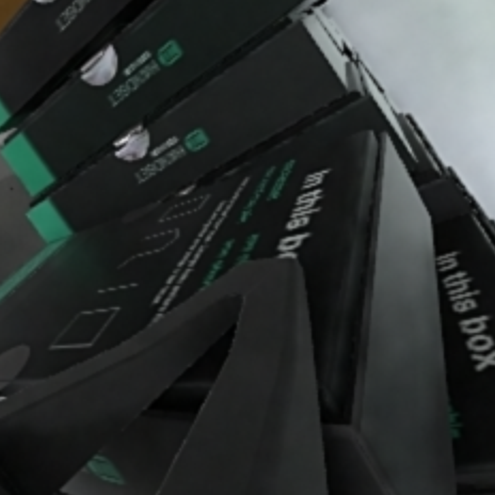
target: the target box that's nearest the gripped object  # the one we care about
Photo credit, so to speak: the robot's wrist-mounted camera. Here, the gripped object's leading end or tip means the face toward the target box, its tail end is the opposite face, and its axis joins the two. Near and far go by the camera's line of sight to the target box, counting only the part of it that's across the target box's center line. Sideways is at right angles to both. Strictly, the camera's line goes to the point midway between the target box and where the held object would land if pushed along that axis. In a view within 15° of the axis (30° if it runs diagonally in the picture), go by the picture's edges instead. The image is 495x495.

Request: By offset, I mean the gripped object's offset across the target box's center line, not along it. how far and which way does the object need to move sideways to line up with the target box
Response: 5.8 mm right
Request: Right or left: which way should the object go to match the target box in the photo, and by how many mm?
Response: Right, 5.8 mm
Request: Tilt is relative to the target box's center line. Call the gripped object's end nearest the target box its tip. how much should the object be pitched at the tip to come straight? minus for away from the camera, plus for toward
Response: -9°
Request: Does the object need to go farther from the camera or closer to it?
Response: Farther from the camera, by 2.1 mm.
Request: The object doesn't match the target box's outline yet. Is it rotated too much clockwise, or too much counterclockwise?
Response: It's rotated too much clockwise.
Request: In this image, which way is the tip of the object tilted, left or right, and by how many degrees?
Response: Right, 2 degrees
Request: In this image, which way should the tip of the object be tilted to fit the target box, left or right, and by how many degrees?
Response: Left, 2 degrees
